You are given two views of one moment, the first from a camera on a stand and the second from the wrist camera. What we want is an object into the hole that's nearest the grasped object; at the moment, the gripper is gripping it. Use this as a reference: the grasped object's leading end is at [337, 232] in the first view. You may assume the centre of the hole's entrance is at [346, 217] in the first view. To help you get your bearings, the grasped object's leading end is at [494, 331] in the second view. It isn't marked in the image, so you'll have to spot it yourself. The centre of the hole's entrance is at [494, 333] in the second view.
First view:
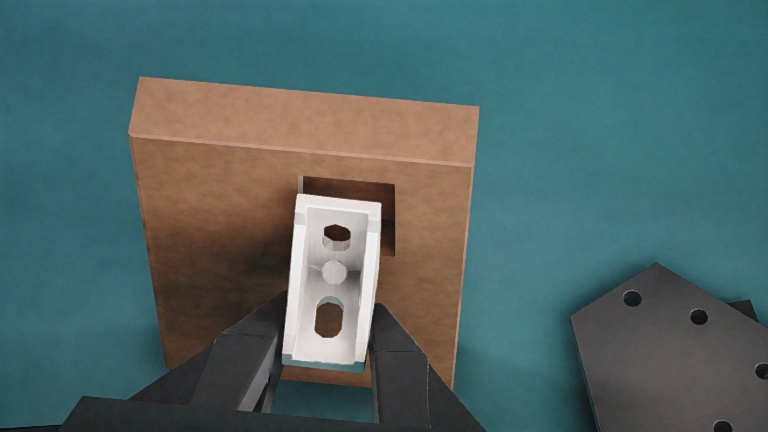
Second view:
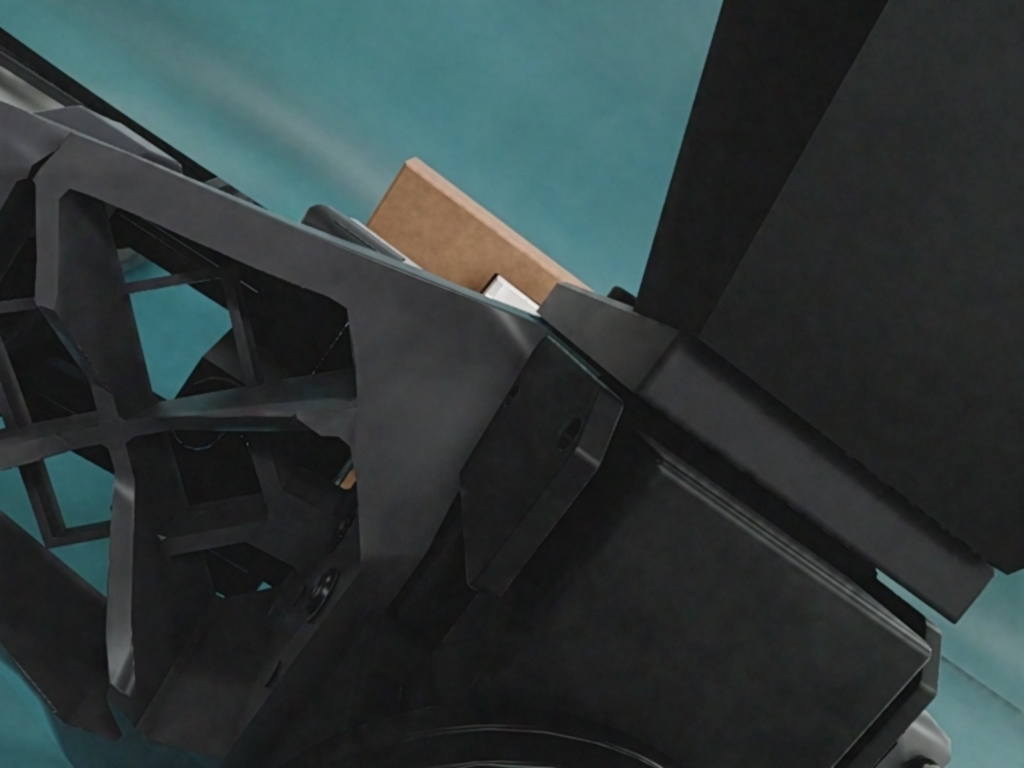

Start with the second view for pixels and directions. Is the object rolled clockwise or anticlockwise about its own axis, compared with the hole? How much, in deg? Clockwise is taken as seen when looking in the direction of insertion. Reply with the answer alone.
Clockwise, 2°
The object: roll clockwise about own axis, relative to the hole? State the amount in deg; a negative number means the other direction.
2
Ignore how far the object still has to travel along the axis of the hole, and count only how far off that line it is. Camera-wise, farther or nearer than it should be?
Nearer
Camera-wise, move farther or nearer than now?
Farther
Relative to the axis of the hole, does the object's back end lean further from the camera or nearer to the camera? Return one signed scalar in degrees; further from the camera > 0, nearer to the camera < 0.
-1
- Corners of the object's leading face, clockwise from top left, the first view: [294, 193], [383, 202], [378, 269], [293, 260]
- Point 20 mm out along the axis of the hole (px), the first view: [336, 292]
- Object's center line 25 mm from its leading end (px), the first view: [325, 327]
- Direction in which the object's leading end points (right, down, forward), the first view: [0.10, -0.83, 0.56]
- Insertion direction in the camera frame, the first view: [0.10, -0.84, 0.54]
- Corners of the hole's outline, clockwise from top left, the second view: [493, 271], [556, 316], [495, 391], [435, 350]
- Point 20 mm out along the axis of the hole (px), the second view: [489, 358]
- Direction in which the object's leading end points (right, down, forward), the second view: [0.03, -0.40, 0.92]
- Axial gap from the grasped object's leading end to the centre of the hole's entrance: 6.0 mm
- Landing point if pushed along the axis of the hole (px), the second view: [496, 324]
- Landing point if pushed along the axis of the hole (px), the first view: [340, 210]
